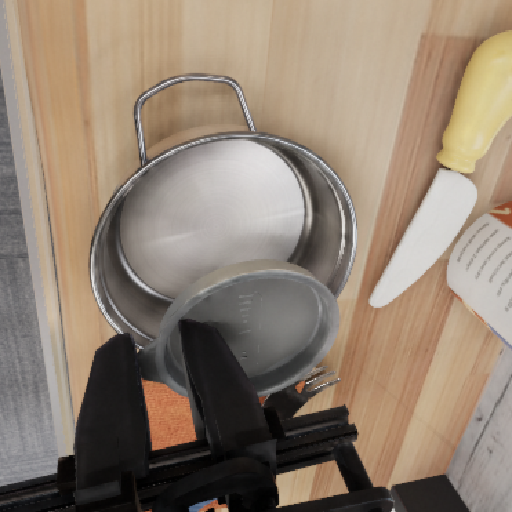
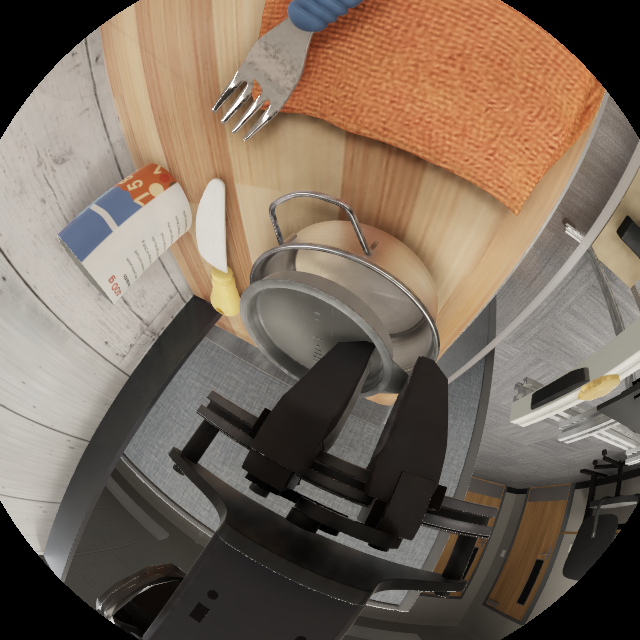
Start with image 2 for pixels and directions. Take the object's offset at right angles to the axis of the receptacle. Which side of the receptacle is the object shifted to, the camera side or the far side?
The camera side, 15.7 mm.
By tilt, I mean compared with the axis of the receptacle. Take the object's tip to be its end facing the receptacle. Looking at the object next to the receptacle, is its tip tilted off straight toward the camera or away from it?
Its tip is tilted off away from the camera.
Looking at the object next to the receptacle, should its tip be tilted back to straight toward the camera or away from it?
Its tip should be tilted back toward the camera.
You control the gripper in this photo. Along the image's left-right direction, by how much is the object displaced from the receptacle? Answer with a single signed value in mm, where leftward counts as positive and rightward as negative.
+5.6 mm
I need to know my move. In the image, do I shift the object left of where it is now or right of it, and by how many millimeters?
Right of it, 5.6 mm
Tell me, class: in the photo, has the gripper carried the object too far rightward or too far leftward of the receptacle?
It has carried it too far leftward.
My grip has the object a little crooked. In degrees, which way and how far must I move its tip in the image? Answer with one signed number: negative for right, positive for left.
2°
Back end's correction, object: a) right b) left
a
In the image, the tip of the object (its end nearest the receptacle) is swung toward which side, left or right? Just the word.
right
